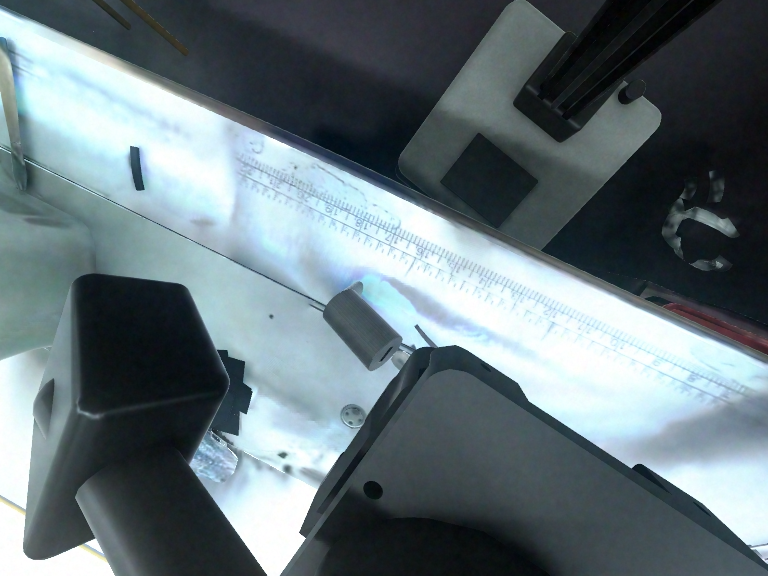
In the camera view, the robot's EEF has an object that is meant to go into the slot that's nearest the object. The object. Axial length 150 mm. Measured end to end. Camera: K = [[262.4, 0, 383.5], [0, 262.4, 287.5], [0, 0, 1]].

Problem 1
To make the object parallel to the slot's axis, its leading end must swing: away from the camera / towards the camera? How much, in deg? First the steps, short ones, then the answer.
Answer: If it were straight, the object would be seen about 76° from end-on
It's seen about 80° from end-on
Its tail end leans 80 - 76 = 4° away from the camera, so its leading end points towards the camera
So: away, 4 deg
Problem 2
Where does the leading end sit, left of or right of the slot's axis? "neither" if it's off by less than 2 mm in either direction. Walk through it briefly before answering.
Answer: Leading end at (394, 354), slot at (386, 354)
Gap along the axis ≈ 3.8 mm
Pushed straight in, it lands at (390, 349)
Its miss has a component of 5.8 px right
Scale that way ≈ 1.64 px/mm
Offset = 5.8 / 1.64 = 3.5 mm
So: right
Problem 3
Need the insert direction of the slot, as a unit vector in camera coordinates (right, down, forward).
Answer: [-0.67, -0.61, 0.43]
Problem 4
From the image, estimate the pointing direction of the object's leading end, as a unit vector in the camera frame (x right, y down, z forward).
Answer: [-0.76, -0.56, 0.34]
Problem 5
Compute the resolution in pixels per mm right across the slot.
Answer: 1.6
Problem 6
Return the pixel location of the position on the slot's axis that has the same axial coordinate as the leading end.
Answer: (390, 358)
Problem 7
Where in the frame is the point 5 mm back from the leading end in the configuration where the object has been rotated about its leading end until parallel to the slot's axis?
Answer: (400, 360)
